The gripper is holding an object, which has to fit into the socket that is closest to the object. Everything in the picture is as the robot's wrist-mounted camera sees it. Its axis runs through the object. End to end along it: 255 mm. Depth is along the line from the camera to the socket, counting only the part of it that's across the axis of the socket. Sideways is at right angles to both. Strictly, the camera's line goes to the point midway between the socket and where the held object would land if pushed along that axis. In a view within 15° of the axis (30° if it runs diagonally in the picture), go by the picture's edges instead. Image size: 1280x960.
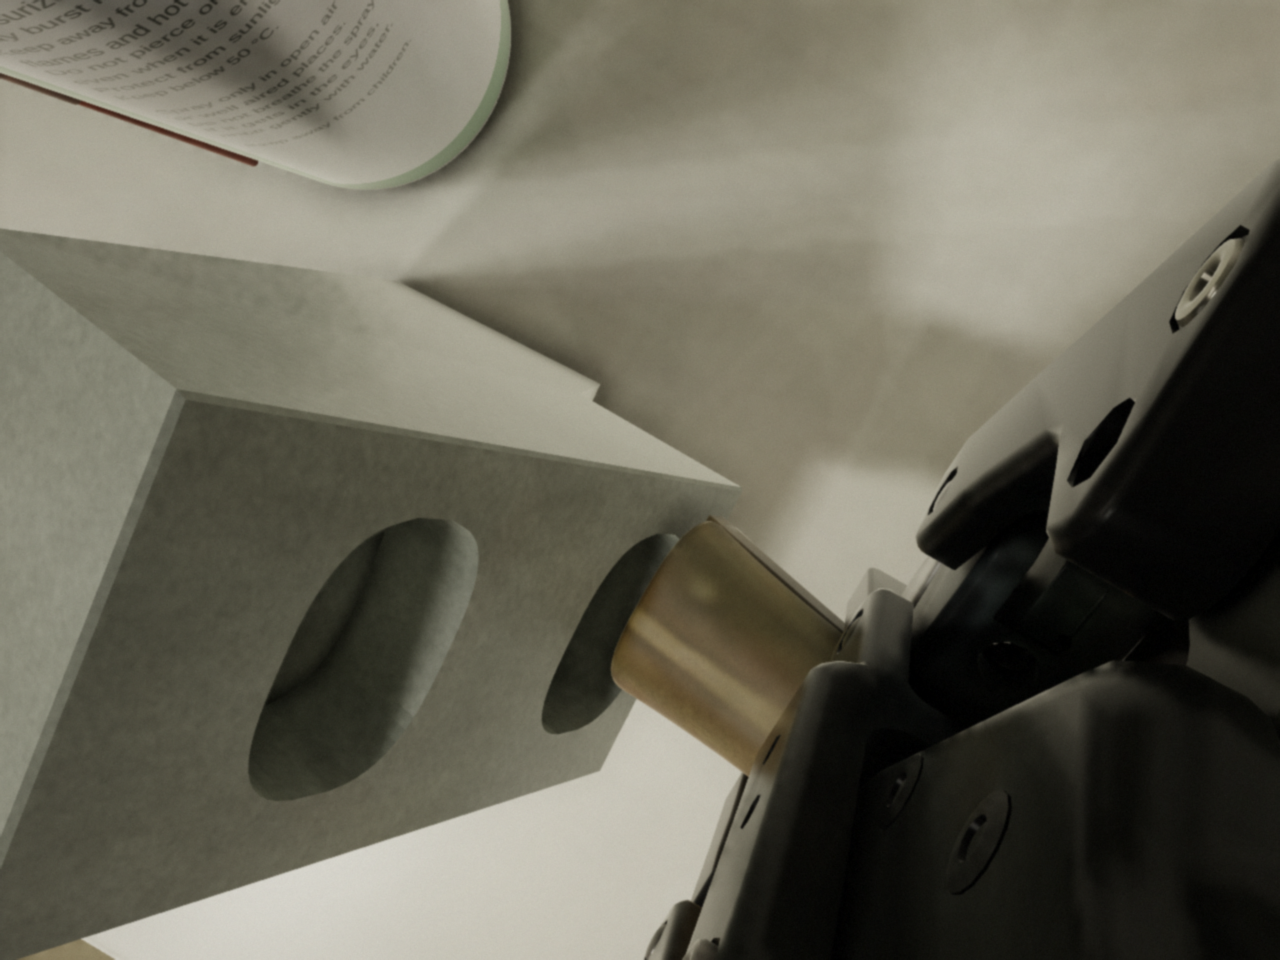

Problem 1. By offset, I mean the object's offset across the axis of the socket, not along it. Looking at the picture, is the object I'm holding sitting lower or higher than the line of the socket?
higher
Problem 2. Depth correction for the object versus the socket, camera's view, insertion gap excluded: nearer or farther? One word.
nearer
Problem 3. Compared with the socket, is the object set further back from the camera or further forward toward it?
Further back
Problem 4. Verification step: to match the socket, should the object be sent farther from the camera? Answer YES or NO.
NO
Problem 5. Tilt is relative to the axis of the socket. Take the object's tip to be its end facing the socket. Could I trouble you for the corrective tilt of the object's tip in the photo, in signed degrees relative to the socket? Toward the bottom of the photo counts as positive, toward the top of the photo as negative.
+4°
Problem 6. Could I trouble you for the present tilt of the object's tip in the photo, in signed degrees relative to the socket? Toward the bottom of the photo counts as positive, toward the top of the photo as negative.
-4°
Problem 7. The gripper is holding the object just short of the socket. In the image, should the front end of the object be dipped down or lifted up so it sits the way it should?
down
